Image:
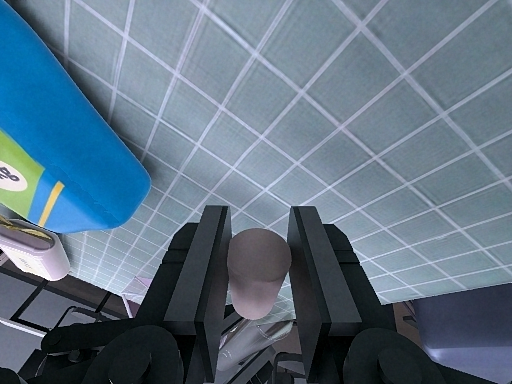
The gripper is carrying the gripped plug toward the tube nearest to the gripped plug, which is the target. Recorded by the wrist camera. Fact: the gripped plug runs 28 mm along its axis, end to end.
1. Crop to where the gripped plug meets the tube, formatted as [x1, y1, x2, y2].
[160, 180, 350, 370]
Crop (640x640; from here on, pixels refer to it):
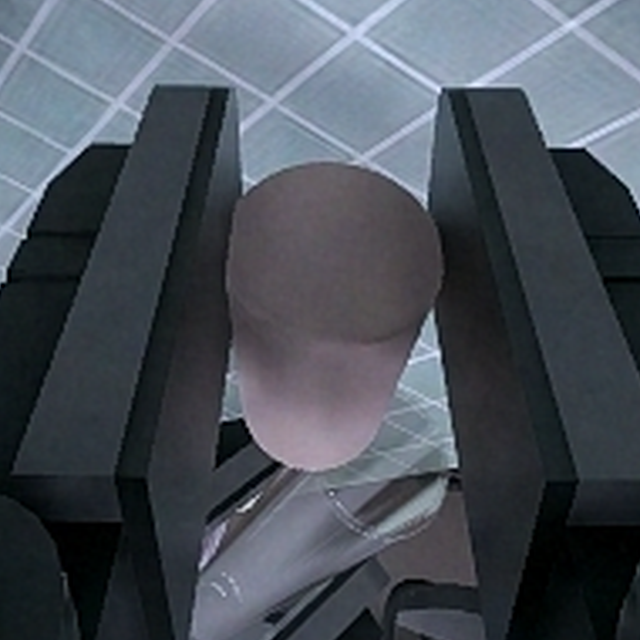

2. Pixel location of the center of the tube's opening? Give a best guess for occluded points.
(382,456)

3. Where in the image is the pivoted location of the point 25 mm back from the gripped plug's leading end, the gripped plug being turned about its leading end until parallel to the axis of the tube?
(375,311)

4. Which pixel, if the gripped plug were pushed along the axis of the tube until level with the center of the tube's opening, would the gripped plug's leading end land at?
(271,456)

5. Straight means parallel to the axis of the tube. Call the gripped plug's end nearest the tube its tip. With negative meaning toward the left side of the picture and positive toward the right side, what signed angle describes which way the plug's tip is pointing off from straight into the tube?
+8°

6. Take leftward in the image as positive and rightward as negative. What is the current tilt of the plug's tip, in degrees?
-8°

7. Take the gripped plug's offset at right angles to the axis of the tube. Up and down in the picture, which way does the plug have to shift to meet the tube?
Up

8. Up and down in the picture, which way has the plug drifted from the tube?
Down

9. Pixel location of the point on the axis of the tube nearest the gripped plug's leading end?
(445,400)

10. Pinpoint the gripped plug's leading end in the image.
(312,399)

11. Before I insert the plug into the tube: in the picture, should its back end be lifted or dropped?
Dropped

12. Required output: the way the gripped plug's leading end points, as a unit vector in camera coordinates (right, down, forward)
[-0.08, 0.78, 0.62]

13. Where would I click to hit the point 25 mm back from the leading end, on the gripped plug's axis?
(331,259)

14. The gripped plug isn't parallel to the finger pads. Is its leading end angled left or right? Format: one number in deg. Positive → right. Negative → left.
-4

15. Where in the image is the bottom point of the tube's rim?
(386,527)

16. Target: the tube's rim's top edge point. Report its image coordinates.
(380,391)

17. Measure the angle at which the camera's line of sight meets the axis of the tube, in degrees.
21°
